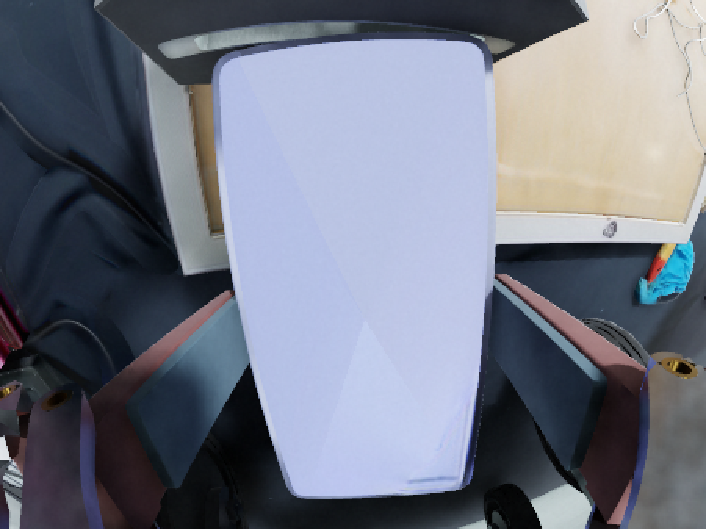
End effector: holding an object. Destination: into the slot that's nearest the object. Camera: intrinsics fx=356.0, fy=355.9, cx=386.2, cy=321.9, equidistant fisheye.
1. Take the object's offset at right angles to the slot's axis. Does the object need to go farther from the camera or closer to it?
Closer to the camera, by 4.0 mm.

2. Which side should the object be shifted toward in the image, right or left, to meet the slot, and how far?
Left, 0.7 mm

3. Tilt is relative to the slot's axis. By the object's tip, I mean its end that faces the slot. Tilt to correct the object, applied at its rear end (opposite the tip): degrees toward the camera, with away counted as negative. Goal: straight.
2°

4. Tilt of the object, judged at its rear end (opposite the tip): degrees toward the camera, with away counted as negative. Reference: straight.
-2°

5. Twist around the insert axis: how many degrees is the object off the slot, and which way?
12°, counterclockwise
